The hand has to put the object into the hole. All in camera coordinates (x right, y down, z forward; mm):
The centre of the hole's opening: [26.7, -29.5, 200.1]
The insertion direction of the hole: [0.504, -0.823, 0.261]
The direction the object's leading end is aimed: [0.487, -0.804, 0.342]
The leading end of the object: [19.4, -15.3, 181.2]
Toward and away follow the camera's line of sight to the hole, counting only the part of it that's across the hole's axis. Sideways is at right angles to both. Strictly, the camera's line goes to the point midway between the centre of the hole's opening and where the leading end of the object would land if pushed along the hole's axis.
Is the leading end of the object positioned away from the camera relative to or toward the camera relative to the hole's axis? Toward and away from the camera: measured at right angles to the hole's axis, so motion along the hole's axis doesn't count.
Toward
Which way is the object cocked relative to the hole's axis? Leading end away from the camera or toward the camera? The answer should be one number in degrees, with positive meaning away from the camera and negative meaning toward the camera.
5
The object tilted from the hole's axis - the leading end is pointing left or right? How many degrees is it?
0°
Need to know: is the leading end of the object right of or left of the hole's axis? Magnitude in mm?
Right, 1.8 mm
